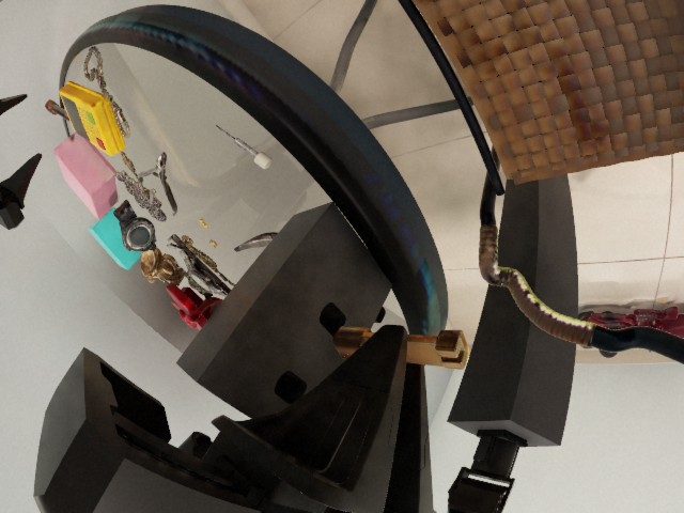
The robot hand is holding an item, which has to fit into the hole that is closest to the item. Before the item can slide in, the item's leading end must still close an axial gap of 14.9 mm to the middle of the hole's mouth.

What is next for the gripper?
Swing the item's rear end 5° towards the camera, pivoting on its leading end. Shift the item 11.5 mm up in the image and 6.3 mm away from the camera. Then slide it straight in.

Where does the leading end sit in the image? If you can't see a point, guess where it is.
(340, 342)

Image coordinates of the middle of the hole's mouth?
(332, 319)

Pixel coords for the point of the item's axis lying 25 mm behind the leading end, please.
(381, 346)

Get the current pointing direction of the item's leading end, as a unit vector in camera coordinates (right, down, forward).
[-0.75, 0.09, 0.66]

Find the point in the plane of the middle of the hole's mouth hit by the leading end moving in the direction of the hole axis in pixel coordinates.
(321, 339)

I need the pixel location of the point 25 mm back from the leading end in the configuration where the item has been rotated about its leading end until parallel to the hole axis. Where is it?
(379, 347)
